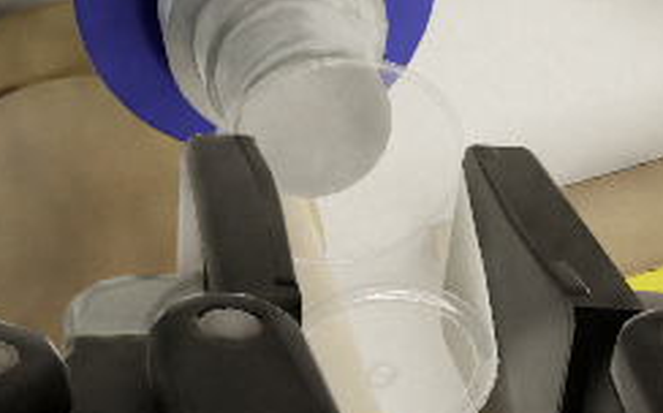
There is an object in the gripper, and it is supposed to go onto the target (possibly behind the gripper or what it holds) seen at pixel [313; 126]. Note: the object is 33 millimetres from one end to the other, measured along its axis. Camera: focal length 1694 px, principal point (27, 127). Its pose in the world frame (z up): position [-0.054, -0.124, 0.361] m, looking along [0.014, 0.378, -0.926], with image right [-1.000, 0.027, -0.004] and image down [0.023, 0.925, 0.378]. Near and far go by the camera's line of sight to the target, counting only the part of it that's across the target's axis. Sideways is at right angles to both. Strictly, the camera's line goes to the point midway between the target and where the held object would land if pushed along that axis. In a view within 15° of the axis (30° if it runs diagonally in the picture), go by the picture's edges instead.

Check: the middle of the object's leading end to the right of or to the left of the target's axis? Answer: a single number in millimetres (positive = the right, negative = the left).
0.7
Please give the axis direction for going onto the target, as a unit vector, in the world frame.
[0.00, 0.00, -1.00]
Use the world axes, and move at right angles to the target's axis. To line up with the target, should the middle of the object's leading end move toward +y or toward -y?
-y
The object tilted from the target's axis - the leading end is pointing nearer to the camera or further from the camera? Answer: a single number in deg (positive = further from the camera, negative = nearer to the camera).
-11
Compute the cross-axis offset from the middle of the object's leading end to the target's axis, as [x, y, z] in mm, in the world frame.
[1.7, -2.4, 0.0]
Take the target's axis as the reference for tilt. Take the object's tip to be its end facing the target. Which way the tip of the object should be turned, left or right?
It should be turned to the left.
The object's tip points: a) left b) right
b
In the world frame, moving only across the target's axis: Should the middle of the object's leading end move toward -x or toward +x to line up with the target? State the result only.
+x
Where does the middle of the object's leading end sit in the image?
(335, 163)
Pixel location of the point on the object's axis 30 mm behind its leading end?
(377, 353)
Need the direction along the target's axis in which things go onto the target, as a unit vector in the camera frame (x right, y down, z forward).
[0.00, -0.38, 0.93]
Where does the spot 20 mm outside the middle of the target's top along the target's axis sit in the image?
(344, 203)
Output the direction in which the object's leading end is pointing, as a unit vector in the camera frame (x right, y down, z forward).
[0.02, -0.57, 0.82]
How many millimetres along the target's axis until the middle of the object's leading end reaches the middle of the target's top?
4.5 mm
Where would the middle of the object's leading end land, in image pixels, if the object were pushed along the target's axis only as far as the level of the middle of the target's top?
(328, 147)
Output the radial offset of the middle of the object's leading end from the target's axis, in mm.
3.0 mm
